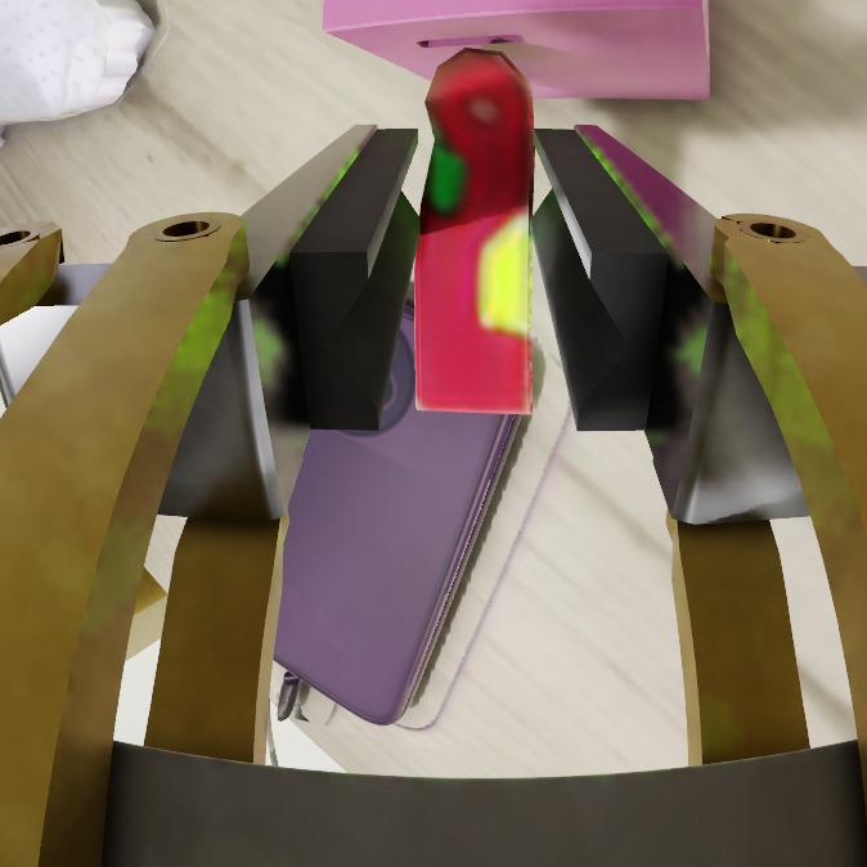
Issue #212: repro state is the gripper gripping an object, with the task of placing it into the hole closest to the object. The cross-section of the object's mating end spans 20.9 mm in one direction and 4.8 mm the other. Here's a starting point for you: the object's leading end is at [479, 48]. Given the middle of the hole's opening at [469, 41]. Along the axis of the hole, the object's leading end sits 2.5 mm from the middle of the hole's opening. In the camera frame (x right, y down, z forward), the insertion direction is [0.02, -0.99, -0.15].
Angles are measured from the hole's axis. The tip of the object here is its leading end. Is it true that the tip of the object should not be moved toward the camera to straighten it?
Yes
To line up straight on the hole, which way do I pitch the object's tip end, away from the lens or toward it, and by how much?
Away from the lens, 7°
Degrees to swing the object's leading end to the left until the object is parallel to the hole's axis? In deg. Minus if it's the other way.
-1
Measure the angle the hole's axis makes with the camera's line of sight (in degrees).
75
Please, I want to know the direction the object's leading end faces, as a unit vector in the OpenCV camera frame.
[0.00, -0.96, -0.27]
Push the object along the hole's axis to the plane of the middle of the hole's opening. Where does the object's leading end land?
[480, 35]
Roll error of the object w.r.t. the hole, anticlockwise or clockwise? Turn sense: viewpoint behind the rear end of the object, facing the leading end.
Clockwise
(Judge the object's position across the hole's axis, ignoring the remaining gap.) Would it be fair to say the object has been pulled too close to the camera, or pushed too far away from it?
pulled
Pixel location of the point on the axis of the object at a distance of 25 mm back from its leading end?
[478, 180]
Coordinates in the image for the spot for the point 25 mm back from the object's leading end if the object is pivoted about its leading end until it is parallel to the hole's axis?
[476, 180]
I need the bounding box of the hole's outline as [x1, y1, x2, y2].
[418, 34, 524, 47]
